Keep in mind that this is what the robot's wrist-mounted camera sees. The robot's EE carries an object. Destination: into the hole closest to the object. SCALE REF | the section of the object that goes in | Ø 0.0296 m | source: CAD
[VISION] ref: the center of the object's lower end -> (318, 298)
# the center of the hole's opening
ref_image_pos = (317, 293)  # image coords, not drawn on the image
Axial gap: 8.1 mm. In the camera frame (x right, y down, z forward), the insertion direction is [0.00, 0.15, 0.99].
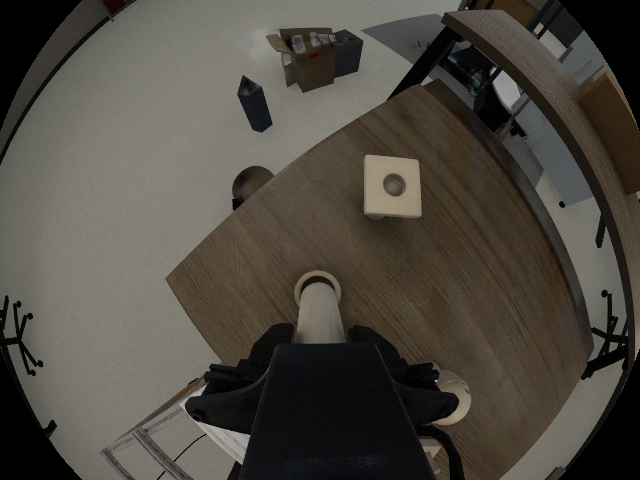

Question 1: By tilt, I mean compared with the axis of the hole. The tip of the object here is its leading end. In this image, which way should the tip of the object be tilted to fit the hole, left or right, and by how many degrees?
Right, 2 degrees
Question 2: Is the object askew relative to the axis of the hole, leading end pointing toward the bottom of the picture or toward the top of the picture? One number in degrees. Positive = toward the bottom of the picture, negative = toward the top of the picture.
-18
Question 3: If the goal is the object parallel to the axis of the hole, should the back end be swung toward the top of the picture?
yes
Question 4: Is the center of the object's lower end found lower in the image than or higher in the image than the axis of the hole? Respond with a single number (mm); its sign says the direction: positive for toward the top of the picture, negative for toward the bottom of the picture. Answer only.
-3.4
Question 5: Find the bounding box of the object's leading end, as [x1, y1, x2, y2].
[301, 282, 335, 313]
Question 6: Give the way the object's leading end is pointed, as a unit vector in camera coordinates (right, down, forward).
[-0.05, -0.17, 0.98]
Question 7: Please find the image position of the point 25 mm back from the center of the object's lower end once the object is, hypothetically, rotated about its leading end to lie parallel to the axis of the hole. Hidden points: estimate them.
(318, 302)
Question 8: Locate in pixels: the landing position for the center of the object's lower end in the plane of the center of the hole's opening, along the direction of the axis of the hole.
(318, 297)
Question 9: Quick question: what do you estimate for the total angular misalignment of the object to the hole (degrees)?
18
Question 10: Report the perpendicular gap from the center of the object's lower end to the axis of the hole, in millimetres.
3.5
